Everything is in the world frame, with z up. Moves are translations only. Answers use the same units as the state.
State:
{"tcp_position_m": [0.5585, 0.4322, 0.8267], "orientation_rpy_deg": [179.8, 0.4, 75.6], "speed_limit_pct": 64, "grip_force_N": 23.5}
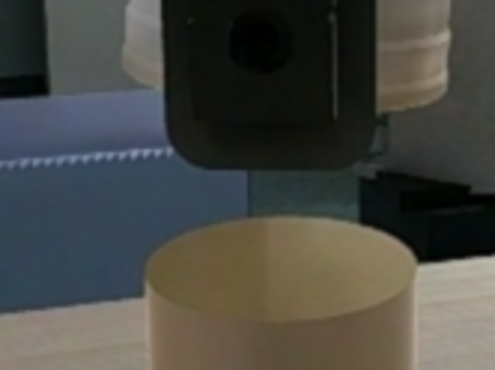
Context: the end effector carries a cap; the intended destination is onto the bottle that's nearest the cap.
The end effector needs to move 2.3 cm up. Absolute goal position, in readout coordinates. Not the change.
[0.5585, 0.4322, 0.8497]
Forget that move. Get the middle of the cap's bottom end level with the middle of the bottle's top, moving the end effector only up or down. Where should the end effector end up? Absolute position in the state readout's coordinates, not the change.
[0.5585, 0.4322, 0.8019]
